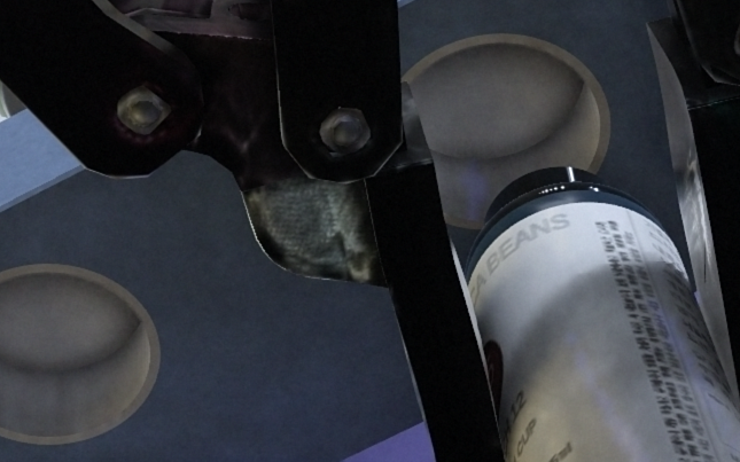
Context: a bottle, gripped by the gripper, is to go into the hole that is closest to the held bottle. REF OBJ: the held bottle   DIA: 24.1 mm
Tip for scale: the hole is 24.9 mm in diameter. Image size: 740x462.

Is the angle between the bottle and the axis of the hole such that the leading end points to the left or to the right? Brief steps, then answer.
Leading end at [553, 227]
30 mm back along its center line: [603, 382]
If it were straight, that would be at [586, 388]
The difference has a component of 18.4 px to the right
At about 9.62 px/mm, that's 18.4 / 9.62 = 1.9 mm
Its back end leans asin(1.9 / 30) = 4° that way, so its leading end points to the left
Answer: left

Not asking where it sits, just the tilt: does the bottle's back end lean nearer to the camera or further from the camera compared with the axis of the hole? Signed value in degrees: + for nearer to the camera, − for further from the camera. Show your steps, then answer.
If it were straight, the bottle would be seen about 35° from end-on
It's seen about 34° from end-on
Its back end leans 35 - 34 = 1° nearer to the camera, so its leading end points further from the camera
Answer: 1

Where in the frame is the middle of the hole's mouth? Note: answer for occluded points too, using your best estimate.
[494, 133]

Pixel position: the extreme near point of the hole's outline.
[477, 45]

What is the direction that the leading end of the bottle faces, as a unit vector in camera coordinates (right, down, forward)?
[-0.09, -0.50, 0.86]

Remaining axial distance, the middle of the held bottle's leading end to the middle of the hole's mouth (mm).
20.6 mm

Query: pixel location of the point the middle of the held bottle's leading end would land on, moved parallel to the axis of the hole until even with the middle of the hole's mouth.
[533, 129]
